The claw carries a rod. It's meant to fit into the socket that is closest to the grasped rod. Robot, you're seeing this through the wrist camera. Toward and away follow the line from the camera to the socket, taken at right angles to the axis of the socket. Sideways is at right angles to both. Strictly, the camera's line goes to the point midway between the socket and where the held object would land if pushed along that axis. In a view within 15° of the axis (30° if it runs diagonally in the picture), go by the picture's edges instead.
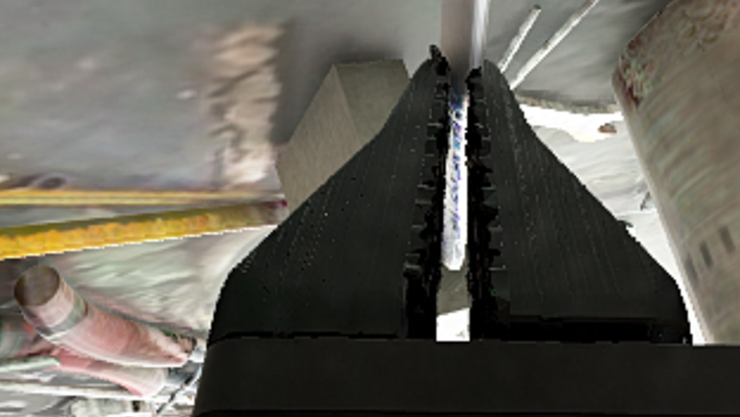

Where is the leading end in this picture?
[448, 246]
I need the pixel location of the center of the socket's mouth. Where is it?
[442, 259]
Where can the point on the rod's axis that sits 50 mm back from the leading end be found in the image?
[455, 150]
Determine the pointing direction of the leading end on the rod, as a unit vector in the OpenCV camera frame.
[-0.07, 0.51, 0.86]
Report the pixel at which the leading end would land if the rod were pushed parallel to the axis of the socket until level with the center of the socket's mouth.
[436, 259]
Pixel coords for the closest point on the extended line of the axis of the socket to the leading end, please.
[455, 246]
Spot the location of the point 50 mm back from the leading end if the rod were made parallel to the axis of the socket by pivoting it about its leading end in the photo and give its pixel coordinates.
[543, 151]
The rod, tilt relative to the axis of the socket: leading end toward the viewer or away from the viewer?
Away
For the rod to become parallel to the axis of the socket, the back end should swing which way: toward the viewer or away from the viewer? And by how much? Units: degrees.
Away, 16 degrees
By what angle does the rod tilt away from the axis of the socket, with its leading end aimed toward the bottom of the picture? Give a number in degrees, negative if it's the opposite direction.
15
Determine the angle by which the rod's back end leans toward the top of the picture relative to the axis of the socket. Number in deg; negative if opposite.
15
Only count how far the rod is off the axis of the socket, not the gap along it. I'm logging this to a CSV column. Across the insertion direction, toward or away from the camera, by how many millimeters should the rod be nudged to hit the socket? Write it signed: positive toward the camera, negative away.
-1
